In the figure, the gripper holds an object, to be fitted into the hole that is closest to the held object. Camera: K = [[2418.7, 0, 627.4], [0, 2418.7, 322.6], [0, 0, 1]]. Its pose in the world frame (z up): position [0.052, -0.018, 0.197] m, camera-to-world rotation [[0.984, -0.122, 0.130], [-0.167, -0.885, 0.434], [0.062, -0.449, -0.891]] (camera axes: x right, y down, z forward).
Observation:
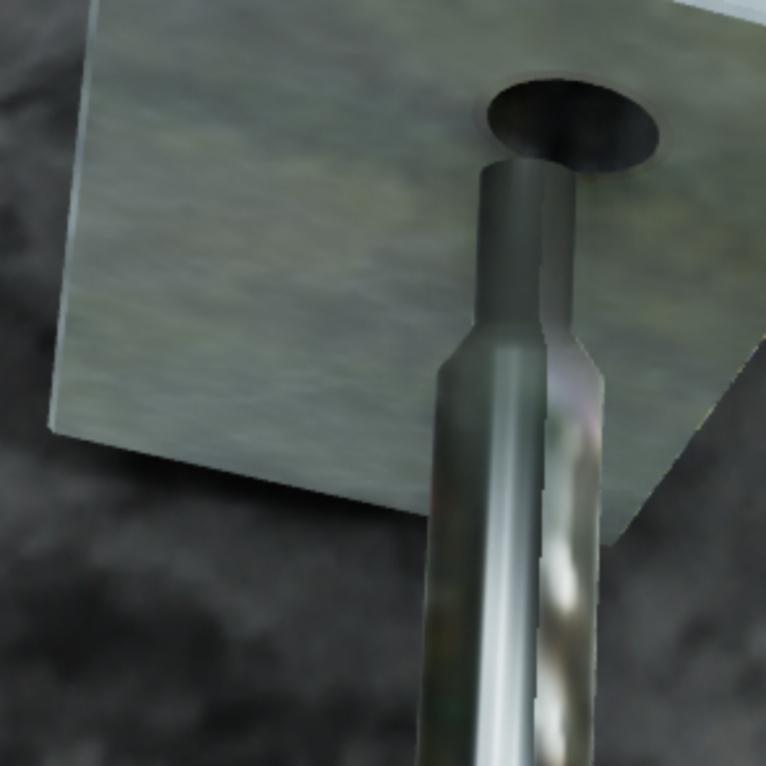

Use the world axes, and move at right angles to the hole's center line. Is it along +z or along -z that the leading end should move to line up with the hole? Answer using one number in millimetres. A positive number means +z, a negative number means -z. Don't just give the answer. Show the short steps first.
Move right ≈ 2.2 mm, along [0.95, -0.30, -0.05]
Move farther from the camera ≈ -3.1 mm, along [-0.05, 0.02, -1.00]
z: 2.2 × -0.05 + -3.1 × -1.0 = 3.0 mm
Answer: 3.0

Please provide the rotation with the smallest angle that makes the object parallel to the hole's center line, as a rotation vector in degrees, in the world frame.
[-7, 2, -7]

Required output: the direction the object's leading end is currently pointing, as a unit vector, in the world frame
[0.18, 0.97, 0.13]

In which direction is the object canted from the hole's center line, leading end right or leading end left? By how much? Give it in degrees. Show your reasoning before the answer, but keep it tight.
Leading end at (528, 177)
30 mm back along its center line: (508, 659)
If it were straight, that would be at (446, 635)
The difference has a component of 65.1 px right
At about 17.66 px/mm, that's 65.1 / 17.66 = 3.7 mm
Its back end leans asin(3.7 / 30) = 7° that way, so its leading end points left
Answer: 7 degrees left

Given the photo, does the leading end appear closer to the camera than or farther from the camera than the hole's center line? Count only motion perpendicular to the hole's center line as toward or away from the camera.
Farther

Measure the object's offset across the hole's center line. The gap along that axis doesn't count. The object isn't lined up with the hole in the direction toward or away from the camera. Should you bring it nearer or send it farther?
Nearer

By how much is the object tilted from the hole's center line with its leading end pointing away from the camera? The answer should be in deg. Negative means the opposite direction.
-7

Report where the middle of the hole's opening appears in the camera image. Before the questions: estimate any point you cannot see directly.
(573, 127)

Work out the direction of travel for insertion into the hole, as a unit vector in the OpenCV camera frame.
[0.13, -0.88, 0.45]

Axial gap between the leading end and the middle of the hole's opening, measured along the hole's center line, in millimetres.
2.2 mm

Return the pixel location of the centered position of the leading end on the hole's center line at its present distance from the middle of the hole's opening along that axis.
(567, 158)

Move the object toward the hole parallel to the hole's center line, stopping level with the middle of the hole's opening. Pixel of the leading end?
(533, 147)
